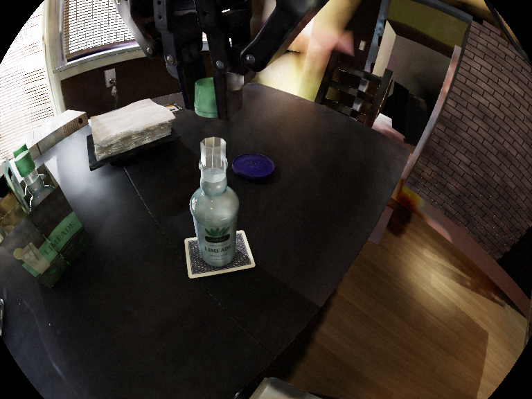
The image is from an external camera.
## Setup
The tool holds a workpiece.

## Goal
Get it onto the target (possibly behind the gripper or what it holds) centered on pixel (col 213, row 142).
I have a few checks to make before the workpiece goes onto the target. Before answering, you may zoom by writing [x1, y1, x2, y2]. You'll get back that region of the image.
[170, 80, 270, 180]
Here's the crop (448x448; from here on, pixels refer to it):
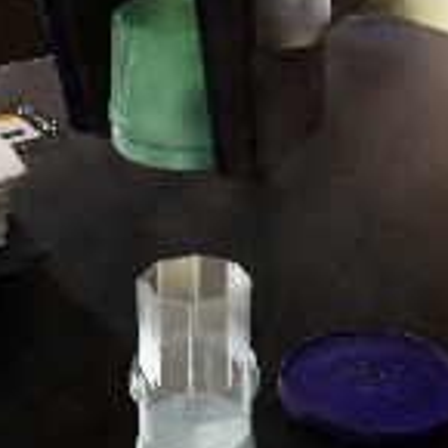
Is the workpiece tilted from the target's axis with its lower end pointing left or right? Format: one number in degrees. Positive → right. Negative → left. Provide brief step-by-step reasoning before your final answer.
Lower end at [188, 137]
20 mm back along its center line: [192, 23]
If it were straight, that would be at [192, 20]
The difference has a component of 0.4 px right
At about 6.42 px/mm, that's 0.4 / 6.42 = 0.1 mm
Its top leans asin(0.1 / 20) = 0° that way
Answer: 0
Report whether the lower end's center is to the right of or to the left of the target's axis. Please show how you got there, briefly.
Lower end at [188, 137], target at [193, 279]
Gap along the axis ≈ 27.5 mm
Pushed straight on, it lands at [186, 282]
Its miss has a component of 7.2 px left
Scale that way ≈ 5.54 px/mm
Offset = 7.2 / 5.54 = 1.3 mm
Answer: left
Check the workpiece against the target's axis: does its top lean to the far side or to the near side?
near side
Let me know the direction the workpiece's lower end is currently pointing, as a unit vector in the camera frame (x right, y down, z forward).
[-0.16, 0.66, 0.74]
